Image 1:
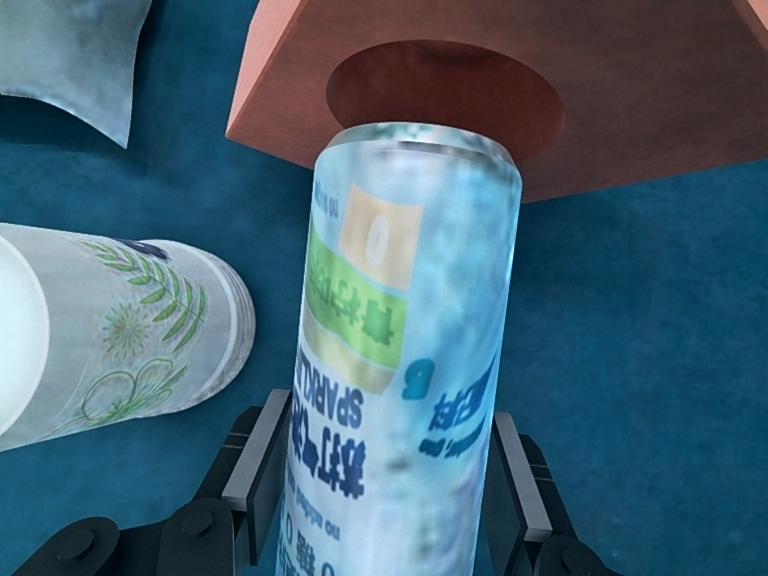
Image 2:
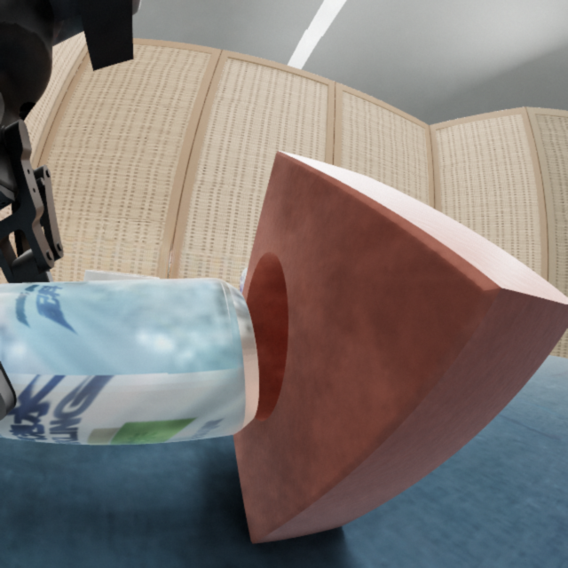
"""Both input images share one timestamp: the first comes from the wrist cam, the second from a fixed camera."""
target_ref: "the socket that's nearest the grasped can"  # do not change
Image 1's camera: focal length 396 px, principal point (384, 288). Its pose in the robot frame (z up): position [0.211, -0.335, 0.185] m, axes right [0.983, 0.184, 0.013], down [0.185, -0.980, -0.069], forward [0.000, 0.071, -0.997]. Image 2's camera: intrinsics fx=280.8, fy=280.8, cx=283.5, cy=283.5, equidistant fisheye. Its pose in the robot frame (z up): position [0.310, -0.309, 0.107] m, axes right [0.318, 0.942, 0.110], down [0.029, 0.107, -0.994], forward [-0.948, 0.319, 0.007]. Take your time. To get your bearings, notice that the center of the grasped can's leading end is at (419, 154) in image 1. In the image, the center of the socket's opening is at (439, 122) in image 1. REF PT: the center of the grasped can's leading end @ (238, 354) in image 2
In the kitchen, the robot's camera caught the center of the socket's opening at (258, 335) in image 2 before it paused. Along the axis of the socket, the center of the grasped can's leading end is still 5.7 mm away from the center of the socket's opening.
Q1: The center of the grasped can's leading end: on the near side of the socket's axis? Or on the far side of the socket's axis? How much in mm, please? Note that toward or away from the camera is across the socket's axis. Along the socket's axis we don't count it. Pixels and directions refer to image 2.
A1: Far side, 5 mm
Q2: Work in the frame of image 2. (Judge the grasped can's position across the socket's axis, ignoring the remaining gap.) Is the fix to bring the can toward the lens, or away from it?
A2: Toward the lens, 5 mm.
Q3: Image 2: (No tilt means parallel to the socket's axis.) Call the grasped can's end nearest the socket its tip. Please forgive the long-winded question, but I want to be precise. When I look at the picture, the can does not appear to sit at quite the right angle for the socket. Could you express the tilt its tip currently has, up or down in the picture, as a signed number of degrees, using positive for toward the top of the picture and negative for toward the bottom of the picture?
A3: +8°
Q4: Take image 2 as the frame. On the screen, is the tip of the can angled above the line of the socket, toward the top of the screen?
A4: Yes
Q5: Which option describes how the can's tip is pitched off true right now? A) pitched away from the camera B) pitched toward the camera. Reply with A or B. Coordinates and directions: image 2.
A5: A
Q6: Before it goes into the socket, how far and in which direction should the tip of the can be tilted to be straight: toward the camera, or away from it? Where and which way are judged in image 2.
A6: 3° toward the camera
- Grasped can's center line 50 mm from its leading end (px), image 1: (399, 335)
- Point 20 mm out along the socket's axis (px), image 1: (425, 198)
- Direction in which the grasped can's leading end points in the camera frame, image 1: [0.11, -0.99, -0.06]
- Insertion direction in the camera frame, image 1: [0.18, -0.98, 0.07]
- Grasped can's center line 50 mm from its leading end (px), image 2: (98, 362)
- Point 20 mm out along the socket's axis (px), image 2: (200, 331)
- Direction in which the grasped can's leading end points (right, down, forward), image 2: [0.92, -0.02, 0.39]
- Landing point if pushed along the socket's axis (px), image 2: (254, 355)
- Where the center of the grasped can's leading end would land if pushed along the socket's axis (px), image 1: (423, 134)
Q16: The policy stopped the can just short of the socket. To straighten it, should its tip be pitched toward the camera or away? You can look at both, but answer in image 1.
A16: Its tip should be pitched away from the camera.
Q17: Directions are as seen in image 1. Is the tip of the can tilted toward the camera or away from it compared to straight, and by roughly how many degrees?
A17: Toward the camera, 8°
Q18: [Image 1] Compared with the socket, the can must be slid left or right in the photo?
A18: Right
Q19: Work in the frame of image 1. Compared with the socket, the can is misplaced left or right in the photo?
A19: Left
